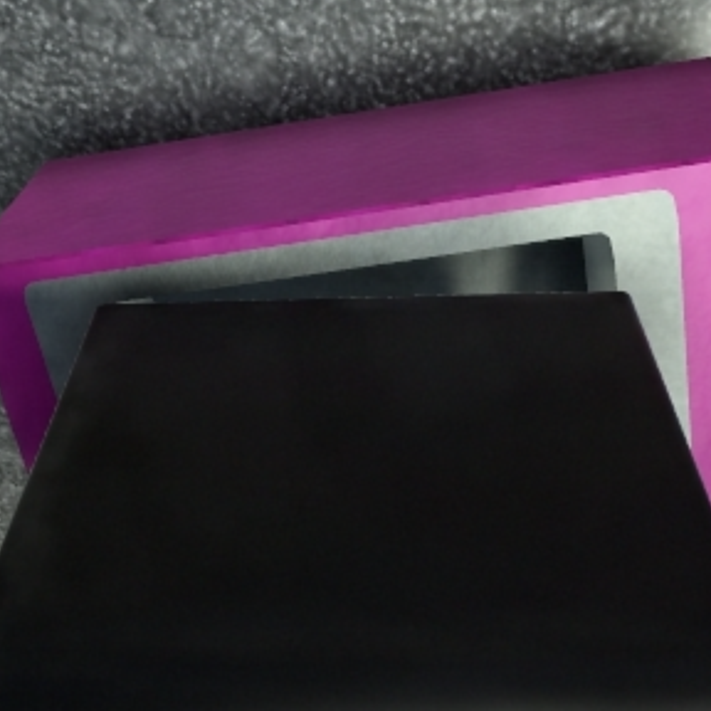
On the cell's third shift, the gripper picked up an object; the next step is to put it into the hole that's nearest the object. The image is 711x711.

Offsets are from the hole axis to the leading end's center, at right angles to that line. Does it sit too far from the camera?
Yes.
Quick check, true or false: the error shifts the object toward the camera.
False
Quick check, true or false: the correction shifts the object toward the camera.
True
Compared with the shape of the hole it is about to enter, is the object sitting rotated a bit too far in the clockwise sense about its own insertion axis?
Yes
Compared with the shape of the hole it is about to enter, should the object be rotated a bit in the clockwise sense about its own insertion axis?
No
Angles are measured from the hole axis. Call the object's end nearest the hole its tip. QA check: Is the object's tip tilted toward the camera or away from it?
The tip is tilted 5.8° toward the camera.
